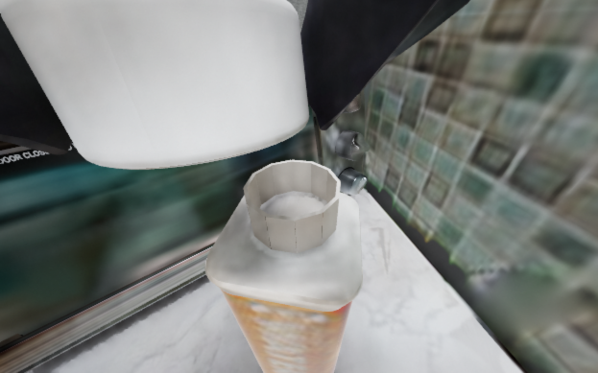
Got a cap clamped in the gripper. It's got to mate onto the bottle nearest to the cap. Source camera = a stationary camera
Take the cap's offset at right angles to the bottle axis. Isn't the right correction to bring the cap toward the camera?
No
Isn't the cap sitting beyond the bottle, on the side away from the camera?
No
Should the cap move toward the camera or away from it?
away
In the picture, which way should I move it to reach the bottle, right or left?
right
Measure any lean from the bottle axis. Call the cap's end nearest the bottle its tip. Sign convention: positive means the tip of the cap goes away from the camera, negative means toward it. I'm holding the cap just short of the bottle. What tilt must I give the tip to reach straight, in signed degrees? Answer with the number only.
9
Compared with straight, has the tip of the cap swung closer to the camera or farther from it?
closer
